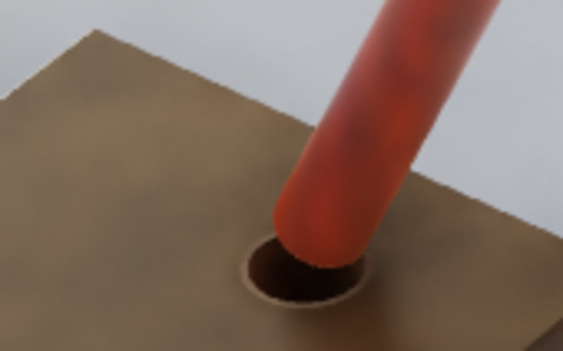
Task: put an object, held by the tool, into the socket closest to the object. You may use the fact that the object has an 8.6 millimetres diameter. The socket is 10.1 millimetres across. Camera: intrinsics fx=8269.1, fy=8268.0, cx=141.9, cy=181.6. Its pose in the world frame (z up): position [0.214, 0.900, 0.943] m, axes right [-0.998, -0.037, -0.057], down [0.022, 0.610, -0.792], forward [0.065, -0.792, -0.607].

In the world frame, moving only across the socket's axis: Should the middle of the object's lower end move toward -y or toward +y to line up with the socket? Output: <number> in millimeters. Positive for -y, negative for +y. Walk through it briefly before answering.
Move to the right ≈ -1.2 mm, along [-1.00, -0.06, 0.00]
Move further from the camera ≈ -2.7 mm, along [0.06, -1.00, 0.00]
y: -1.2 × -0.06 + -2.7 × -1.0 = 2.8 mm
Answer: -2.8
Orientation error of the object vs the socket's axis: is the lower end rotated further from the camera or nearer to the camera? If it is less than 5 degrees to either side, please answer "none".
further
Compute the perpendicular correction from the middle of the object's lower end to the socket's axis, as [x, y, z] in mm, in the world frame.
[1.0, 2.7, 0.0]
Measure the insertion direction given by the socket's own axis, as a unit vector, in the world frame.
[0.00, 0.00, -1.00]
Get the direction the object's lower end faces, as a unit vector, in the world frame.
[0.37, -0.20, -0.91]
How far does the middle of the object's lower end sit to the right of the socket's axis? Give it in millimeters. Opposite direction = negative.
1.2
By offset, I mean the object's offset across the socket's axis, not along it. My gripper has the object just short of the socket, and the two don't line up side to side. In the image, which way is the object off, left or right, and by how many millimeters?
Right, 1.2 mm
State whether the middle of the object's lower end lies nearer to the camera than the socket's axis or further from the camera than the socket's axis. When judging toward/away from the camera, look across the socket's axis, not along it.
further
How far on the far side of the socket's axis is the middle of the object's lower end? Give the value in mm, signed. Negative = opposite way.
2.7
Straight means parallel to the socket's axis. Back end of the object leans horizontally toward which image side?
Right
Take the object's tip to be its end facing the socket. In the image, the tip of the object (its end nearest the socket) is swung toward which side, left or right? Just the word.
left
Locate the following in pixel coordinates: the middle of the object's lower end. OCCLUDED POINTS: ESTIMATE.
(318, 230)
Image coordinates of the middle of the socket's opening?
(306, 266)
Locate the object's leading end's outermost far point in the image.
(320, 192)
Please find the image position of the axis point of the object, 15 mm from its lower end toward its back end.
(376, 123)
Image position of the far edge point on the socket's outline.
(304, 230)
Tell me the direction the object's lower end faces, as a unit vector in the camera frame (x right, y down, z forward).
[-0.31, 0.60, 0.74]
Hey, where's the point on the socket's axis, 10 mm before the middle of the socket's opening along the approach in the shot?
(301, 173)
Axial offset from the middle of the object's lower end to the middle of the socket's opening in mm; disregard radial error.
1.7 mm
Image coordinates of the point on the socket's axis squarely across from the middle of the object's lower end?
(305, 250)
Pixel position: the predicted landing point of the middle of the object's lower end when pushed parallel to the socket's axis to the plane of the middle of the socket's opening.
(319, 246)
